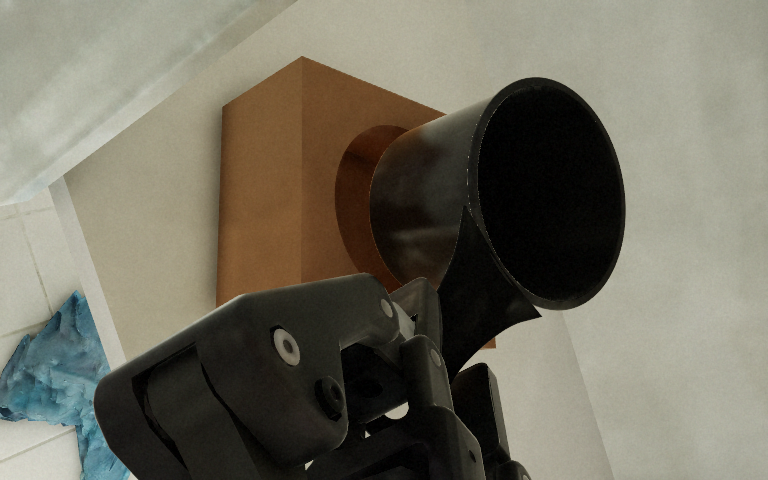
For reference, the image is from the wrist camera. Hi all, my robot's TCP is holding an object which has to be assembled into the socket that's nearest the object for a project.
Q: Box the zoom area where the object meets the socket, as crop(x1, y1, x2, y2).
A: crop(290, 0, 690, 400)
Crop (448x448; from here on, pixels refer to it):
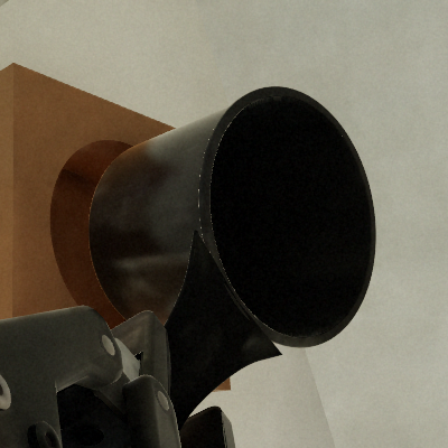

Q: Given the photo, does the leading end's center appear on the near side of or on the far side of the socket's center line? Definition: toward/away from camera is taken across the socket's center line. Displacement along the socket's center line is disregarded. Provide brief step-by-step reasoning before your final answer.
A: Leading end at [164, 240], socket at [130, 239]
Gap along the axis ≈ 7.1 mm
Pushed straight in, it lands at [150, 244]
Its miss has a component of 17.8 px to the far side
Scale that way ≈ 1.84 px/mm
Offset = 17.8 / 1.84 = 9.7 mm
Final answer: far side

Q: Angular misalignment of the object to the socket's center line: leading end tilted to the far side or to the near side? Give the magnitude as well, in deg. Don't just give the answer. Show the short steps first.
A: If it were straight, the object would be seen about 50° from end-on
It's seen about 41° from end-on
Its rear end leans 50 - 41 = 9° to the near side, so its leading end points to the far side
Final answer: far side, 9°

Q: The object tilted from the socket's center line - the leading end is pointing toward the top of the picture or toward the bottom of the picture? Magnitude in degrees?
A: up, 4°
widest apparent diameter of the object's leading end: 193 px
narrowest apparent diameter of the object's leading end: 145 px
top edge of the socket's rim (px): [100, 140]
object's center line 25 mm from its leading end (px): [213, 231]
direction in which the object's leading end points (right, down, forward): [-0.59, 0.09, 0.80]
